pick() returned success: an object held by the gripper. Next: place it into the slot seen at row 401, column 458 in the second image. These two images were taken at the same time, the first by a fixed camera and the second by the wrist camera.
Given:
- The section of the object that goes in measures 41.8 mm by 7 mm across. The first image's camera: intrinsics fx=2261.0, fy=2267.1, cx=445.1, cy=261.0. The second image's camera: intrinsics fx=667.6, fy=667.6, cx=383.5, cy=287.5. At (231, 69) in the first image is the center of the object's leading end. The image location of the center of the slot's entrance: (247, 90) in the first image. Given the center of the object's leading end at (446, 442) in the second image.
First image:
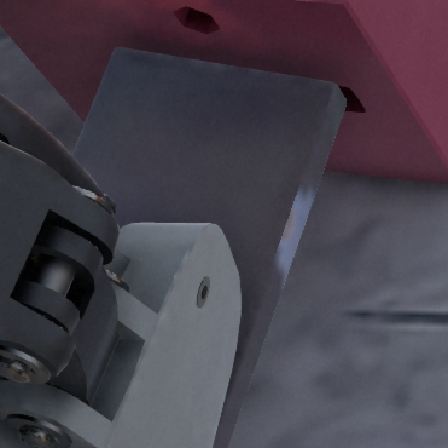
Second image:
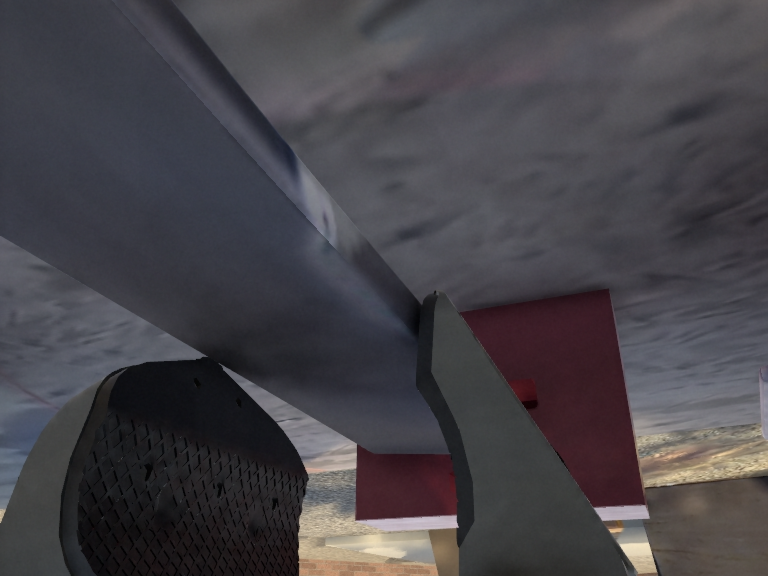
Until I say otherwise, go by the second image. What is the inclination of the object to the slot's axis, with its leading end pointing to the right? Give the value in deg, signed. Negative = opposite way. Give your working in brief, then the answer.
Leading end at (446, 442)
50 mm back along its center line: (376, 384)
If it were straight, that would be at (374, 386)
The difference has a component of 2.0 px to the right
At about 4.52 px/mm, that's 2.0 / 4.52 = 0.4 mm
Its back end leans asin(0.4 / 50) = 0° that way
Final answer: 0
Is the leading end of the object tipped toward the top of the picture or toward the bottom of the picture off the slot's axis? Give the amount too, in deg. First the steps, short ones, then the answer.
Leading end at (446, 442)
50 mm back along its center line: (376, 384)
If it were straight, that would be at (374, 386)
The difference has a component of 1.9 px toward the top of the picture
At about 4.65 px/mm, that's 1.9 / 4.65 = 0.4 mm
Its back end leans asin(0.4 / 50) = 0° that way
Final answer: 0°
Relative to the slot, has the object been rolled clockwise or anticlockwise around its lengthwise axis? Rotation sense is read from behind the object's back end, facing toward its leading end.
Clockwise
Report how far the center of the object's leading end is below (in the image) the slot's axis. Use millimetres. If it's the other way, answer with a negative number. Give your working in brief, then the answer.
Leading end at (446, 442), slot at (458, 401)
Gap along the axis ≈ 3.0 mm
Pushed straight in, it lands at (449, 444)
Its miss has a component of 42.3 px toward the bottom of the picture
Scale that way ≈ 3.58 px/mm
Offset = 42.3 / 3.58 = 11.8 mm
Final answer: 11.8
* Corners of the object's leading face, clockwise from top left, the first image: (114, 43), (338, 74), (350, 96), (129, 64)
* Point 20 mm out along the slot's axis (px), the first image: (210, 191)
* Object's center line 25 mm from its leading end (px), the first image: (181, 201)
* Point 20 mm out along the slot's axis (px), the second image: (436, 379)
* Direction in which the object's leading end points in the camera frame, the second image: [0.37, 0.43, 0.83]
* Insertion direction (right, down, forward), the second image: [0.37, 0.42, 0.83]
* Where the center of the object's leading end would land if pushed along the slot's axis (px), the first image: (237, 54)
